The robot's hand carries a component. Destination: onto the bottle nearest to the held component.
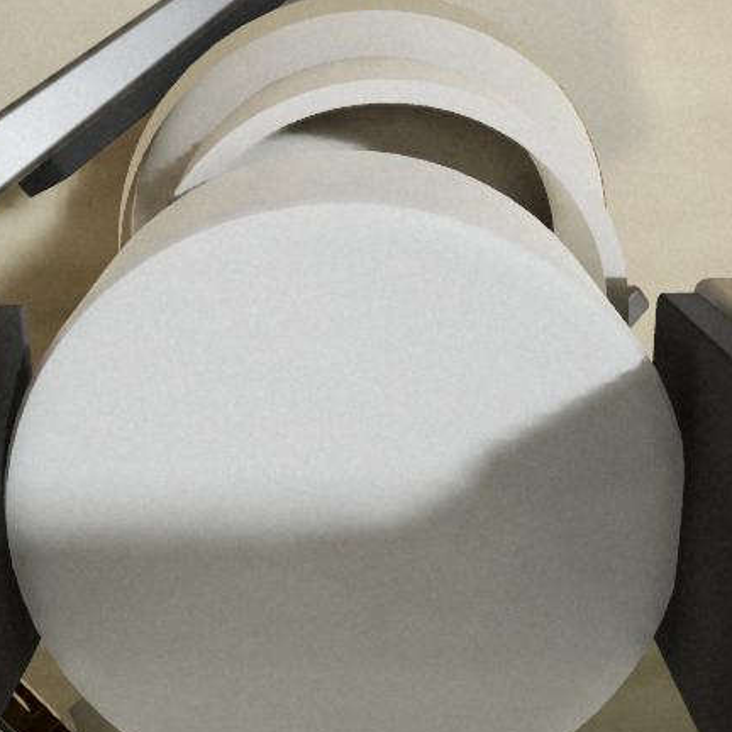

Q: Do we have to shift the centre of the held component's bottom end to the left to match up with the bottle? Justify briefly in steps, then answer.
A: Leading end at [342, 434], bottle at [381, 330]
Gap along the axis ≈ 5.8 mm
Pushed straight on, it lands at [341, 409]
Its miss has a component of 46.2 px to the left
Scale that way ≈ 10.45 px/mm
Offset = 46.2 / 10.45 = 4.4 mm
Answer: No
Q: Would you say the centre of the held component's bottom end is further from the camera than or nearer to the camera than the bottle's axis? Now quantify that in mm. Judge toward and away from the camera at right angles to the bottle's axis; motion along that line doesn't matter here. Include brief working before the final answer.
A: Leading end at [342, 434], bottle at [381, 330]
Gap along the axis ≈ 5.8 mm
Pushed straight on, it lands at [341, 409]
Its miss has a component of 75.1 px further from the camera
Scale that way ≈ 9.67 px/mm
Offset = 75.1 / 9.67 = 7.8 mm
Answer: Further, 7.8 mm
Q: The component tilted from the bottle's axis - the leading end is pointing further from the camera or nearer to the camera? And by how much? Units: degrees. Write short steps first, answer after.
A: If it were straight, the component would be seen about 25° from end-on
It's seen about 24° from end-on
Its back end leans 25 - 24 = 1° nearer to the camera, so its leading end points further from the camera
Answer: Further, 1 deg
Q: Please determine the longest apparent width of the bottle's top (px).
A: 495 px
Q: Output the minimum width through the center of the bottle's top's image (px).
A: 465 px
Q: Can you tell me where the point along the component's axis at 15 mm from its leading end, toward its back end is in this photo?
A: [342, 510]
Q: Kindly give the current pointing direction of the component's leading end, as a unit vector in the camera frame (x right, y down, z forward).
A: [0.03, -0.34, 0.94]
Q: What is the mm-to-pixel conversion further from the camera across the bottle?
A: 9.9
